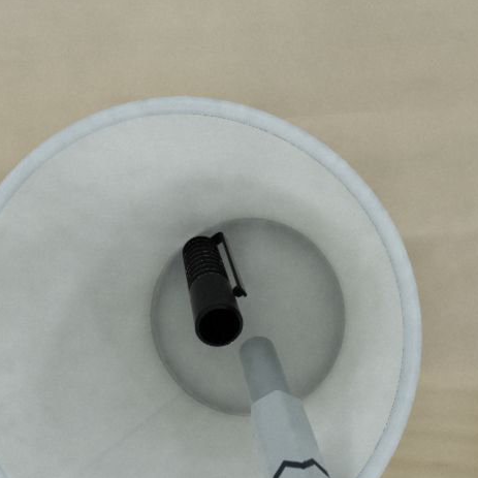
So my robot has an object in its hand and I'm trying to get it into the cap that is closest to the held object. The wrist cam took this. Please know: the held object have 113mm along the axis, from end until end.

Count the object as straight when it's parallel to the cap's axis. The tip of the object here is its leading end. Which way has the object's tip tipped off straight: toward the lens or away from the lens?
Away from the lens, by 4°.
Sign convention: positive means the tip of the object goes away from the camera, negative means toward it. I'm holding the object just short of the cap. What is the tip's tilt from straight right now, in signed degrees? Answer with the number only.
4
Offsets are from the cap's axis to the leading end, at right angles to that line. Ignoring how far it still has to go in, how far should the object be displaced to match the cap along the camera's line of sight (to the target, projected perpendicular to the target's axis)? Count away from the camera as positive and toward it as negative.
-2 mm
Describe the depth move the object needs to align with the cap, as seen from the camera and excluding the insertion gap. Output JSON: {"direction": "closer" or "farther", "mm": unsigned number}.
{"direction": "closer", "mm": 2}
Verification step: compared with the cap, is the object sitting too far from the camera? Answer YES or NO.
YES
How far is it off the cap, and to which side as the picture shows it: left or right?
7 mm to the right
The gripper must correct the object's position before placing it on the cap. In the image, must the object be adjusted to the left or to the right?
To the left
